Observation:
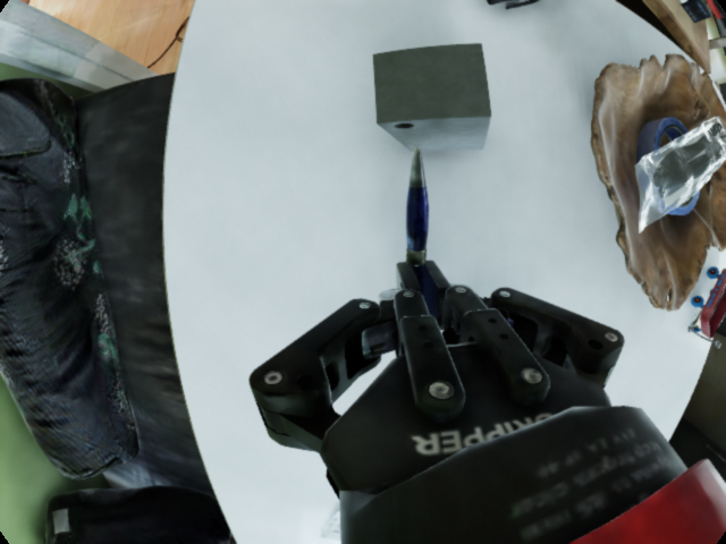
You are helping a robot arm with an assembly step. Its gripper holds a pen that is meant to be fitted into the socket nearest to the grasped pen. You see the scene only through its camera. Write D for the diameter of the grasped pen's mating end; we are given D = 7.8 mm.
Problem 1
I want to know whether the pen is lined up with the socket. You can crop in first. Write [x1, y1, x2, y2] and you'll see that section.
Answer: [350, 110, 470, 230]
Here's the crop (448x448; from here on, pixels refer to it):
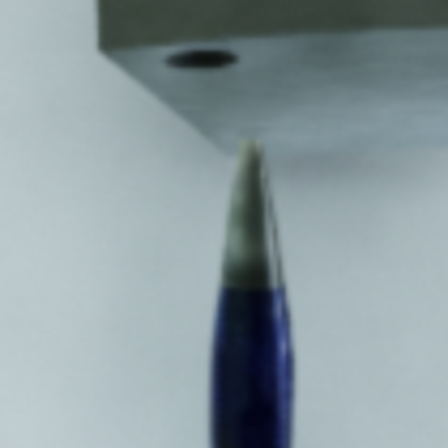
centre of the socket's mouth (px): (201, 60)
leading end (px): (250, 139)
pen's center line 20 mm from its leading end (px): (251, 291)
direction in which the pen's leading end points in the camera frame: [-0.05, -0.90, -0.43]
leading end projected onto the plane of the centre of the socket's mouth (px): (245, 61)

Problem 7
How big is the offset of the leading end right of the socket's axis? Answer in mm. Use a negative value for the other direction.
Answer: 5.6

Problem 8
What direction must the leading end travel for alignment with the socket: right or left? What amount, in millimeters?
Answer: 5.6 mm left
